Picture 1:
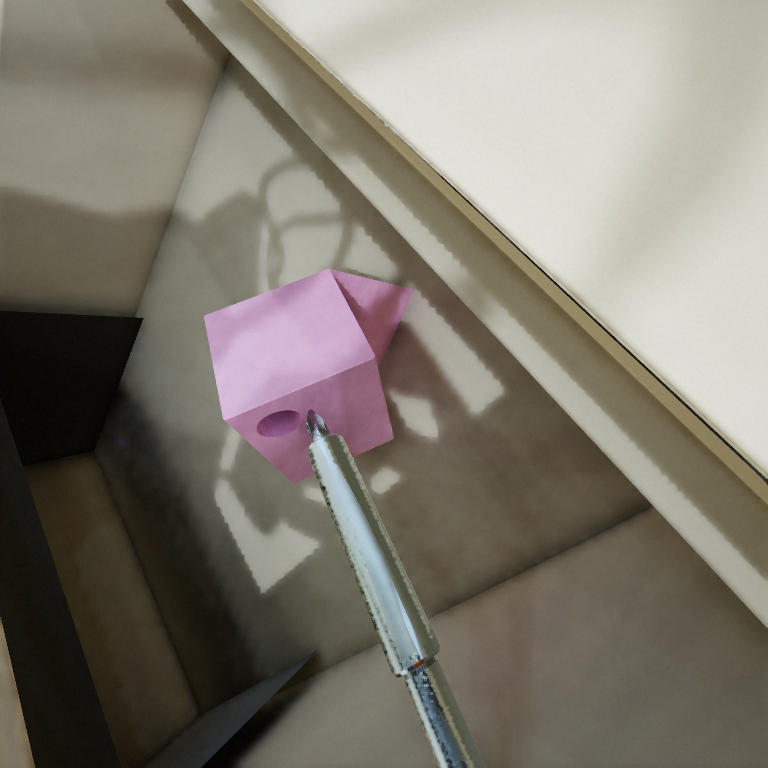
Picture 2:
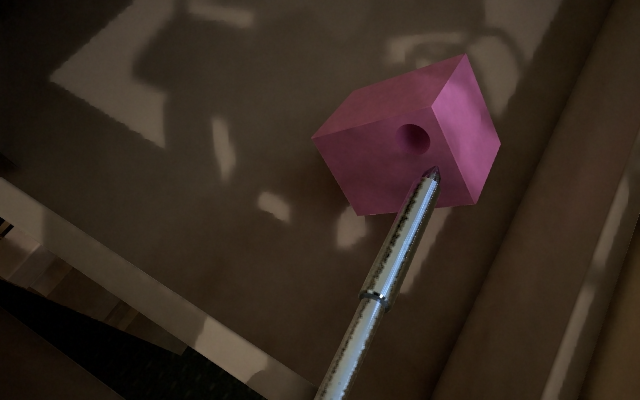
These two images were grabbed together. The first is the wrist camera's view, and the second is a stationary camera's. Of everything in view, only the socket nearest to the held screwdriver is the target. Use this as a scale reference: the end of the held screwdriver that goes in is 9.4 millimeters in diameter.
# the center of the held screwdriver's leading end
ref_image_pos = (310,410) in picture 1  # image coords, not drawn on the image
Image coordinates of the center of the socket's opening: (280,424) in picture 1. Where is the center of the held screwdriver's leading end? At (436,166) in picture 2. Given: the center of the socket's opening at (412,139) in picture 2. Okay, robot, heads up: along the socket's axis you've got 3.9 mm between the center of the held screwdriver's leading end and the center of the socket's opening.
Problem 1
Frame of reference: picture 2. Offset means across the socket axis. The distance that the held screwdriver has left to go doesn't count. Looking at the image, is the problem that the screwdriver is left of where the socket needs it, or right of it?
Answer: It's right of it.

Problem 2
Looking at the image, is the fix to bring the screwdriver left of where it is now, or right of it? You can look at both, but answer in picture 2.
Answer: The fix is to bring it left.

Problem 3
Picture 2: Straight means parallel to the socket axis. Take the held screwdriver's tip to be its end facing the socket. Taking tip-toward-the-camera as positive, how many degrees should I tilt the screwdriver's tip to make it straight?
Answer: -2 degrees

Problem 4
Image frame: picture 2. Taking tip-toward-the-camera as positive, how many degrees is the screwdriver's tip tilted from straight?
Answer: 2 degrees

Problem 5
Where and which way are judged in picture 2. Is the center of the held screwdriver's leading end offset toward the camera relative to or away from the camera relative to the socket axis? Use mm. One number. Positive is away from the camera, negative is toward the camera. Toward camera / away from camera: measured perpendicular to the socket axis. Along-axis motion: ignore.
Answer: +1.8

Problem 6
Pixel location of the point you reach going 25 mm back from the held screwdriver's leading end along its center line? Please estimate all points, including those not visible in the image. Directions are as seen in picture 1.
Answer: (346,495)

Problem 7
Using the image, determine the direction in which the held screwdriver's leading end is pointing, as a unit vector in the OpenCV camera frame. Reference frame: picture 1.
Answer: [-0.44, -0.72, 0.53]

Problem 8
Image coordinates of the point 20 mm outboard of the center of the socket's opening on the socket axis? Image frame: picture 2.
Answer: (390,174)

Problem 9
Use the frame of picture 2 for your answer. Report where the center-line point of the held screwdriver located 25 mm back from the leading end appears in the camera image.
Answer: (413,216)

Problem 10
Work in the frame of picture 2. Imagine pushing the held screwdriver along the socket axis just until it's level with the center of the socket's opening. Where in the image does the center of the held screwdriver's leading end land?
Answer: (440,159)

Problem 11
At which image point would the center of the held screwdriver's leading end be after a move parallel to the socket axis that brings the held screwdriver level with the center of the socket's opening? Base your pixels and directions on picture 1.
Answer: (306,398)
